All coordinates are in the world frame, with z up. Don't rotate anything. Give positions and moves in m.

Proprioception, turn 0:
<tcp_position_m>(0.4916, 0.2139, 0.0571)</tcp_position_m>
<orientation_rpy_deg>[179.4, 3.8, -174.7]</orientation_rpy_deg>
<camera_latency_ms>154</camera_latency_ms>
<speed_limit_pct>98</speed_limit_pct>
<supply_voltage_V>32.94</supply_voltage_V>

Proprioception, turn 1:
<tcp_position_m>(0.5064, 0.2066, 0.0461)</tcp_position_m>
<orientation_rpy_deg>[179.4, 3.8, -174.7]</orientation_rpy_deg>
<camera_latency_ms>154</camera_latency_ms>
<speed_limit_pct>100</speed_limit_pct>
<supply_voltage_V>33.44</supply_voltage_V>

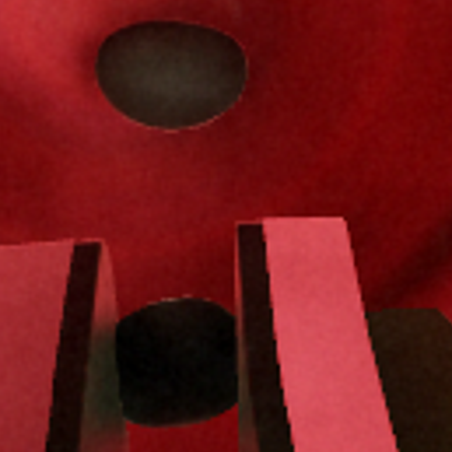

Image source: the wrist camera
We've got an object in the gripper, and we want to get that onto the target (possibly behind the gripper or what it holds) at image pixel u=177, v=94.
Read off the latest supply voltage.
33.44 V
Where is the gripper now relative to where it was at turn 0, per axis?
(0.0148, -0.0073, -0.0110)
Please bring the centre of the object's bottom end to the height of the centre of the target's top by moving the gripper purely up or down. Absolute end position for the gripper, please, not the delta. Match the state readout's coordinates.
(0.5064, 0.2066, 0.0138)
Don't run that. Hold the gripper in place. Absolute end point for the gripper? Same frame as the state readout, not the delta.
(0.5064, 0.2066, 0.0461)
